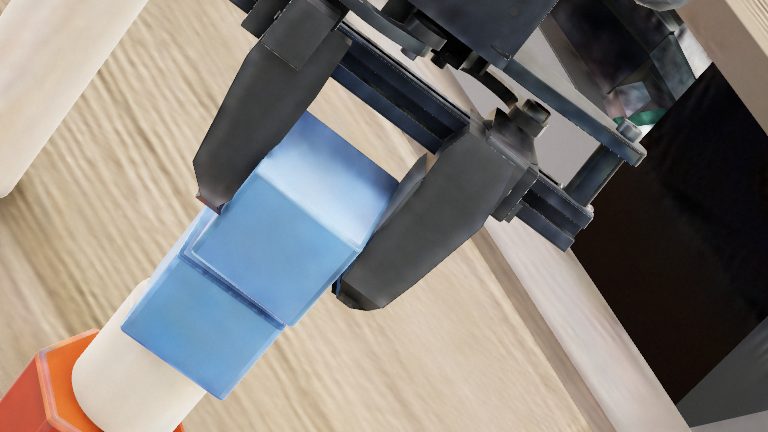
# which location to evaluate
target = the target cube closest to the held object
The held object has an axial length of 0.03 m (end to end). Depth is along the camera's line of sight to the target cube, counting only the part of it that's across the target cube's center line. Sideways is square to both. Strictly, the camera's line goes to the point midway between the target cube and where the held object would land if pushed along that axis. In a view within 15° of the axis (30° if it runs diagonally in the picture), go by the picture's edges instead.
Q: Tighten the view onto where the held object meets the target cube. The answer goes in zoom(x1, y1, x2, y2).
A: zoom(70, 130, 370, 430)
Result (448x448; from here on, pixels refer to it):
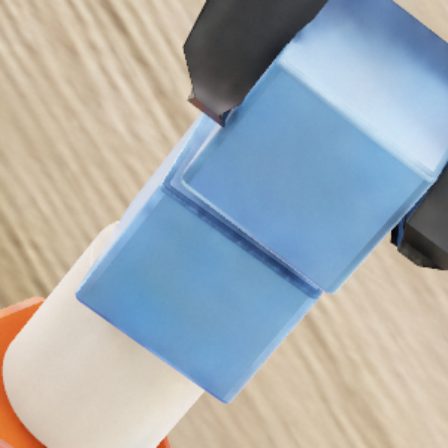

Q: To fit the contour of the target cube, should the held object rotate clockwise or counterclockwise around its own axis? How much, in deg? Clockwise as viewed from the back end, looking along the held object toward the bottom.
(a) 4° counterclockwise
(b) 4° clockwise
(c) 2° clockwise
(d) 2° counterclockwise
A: d

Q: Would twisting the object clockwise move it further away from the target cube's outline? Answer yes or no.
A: Yes

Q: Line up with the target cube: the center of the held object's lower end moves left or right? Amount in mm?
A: left, 1.9 mm

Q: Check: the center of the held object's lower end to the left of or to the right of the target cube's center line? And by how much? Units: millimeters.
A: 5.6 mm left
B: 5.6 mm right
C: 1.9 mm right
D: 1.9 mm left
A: C

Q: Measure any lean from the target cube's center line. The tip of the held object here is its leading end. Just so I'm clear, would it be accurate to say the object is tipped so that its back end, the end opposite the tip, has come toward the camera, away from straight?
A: Yes

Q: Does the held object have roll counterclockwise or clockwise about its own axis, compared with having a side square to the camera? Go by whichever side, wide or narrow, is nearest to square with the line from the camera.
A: counterclockwise

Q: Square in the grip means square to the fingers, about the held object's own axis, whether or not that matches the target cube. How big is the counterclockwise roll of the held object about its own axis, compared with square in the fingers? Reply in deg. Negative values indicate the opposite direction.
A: -1

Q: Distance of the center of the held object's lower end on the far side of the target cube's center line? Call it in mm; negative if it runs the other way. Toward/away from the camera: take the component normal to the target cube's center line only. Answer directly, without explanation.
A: -2.3

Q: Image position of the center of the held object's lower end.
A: [287, 189]

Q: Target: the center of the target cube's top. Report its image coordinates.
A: [269, 191]

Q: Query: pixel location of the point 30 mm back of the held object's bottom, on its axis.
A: [389, 69]

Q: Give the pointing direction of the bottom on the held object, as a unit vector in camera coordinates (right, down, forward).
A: [-0.53, 0.60, 0.60]

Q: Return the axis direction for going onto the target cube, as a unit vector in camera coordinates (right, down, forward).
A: [-0.53, 0.62, 0.57]

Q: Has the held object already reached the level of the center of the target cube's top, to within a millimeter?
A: no

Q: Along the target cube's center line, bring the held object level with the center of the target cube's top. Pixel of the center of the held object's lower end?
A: [273, 206]

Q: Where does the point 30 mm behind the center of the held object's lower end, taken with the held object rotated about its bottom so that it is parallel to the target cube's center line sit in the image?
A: [389, 64]
